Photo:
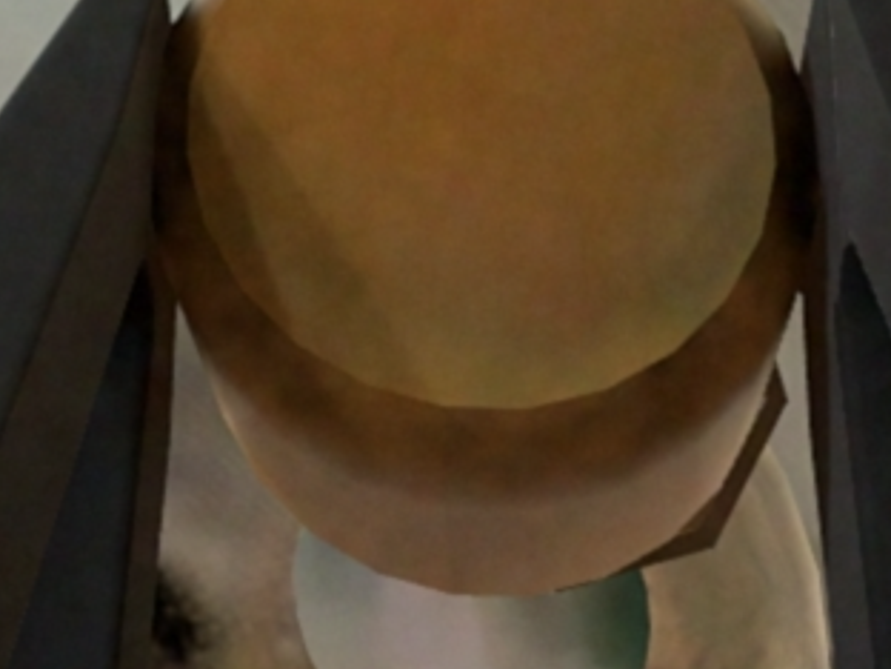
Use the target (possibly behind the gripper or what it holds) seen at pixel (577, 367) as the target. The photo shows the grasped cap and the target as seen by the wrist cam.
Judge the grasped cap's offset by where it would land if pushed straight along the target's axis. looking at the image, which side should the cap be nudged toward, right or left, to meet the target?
right
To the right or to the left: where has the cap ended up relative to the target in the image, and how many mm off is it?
To the left, 8.7 mm
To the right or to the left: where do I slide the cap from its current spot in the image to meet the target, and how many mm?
To the right, 8.7 mm
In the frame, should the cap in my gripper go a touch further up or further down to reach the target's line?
down
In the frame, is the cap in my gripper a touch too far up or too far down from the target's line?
up
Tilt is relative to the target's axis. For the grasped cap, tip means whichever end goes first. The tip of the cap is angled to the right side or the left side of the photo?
It is angled to the right side.
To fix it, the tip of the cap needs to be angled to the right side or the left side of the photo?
It needs to be angled to the left side.
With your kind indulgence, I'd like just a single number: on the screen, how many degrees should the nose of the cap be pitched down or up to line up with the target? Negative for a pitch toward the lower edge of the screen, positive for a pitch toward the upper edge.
+11°
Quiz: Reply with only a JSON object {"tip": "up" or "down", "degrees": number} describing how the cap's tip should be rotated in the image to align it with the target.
{"tip": "up", "degrees": 11}
